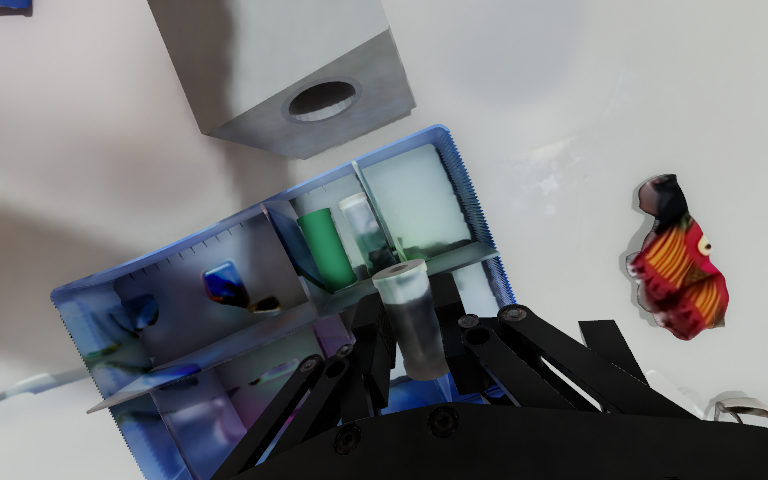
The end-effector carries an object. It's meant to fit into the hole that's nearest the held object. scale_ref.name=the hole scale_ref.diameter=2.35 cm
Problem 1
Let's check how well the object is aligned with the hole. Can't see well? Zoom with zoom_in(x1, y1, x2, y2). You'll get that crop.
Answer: zoom_in(130, 0, 590, 460)
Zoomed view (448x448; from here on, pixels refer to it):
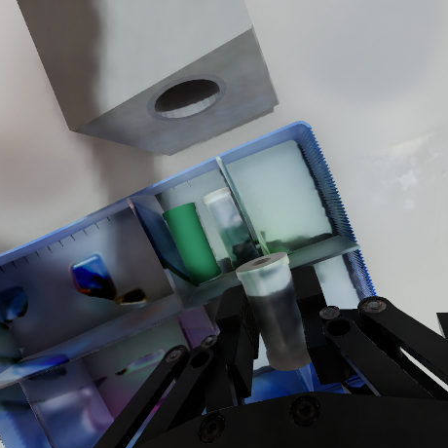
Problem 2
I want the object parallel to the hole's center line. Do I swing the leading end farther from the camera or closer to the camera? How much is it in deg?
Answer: 0°
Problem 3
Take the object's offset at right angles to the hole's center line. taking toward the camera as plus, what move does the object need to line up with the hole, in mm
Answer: -3.7 mm
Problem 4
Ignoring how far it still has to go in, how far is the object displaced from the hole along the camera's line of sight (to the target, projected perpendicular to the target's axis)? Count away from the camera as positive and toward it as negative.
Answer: -3.7 mm
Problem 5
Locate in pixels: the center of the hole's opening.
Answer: (188, 100)
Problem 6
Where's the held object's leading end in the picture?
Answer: (260, 261)
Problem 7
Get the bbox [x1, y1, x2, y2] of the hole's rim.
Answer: [154, 79, 220, 117]
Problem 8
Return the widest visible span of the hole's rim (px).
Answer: 69
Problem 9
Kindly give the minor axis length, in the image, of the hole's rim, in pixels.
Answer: 34
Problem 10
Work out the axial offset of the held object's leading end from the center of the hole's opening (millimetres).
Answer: 61.5
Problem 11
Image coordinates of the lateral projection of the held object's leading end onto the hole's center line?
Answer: (249, 264)
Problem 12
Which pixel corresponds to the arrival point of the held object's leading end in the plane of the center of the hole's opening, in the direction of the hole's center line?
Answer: (197, 91)
